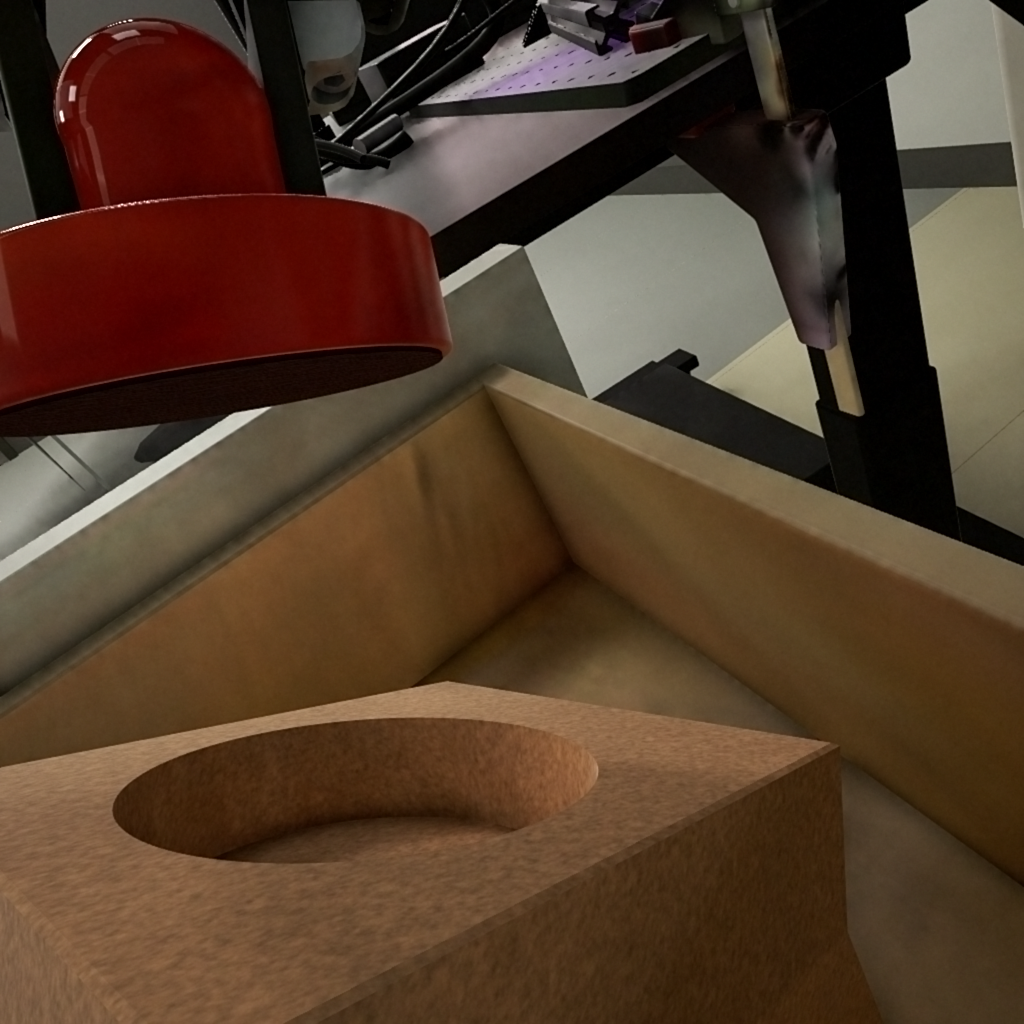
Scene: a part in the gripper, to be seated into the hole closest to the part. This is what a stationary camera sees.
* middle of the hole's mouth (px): (368, 769)
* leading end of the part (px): (231, 396)
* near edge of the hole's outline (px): (396, 856)
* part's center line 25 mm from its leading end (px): (195, 242)
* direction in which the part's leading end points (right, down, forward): [0.19, 0.98, 0.11]
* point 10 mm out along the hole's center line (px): (367, 708)
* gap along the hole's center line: 62.0 mm
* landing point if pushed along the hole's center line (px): (234, 778)
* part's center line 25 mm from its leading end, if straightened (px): (229, 246)

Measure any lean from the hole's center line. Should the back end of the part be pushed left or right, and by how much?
Right, 11°

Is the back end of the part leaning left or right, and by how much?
Left, 11°

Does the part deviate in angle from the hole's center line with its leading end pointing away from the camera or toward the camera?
away

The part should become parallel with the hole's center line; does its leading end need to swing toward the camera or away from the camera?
toward
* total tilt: 13°
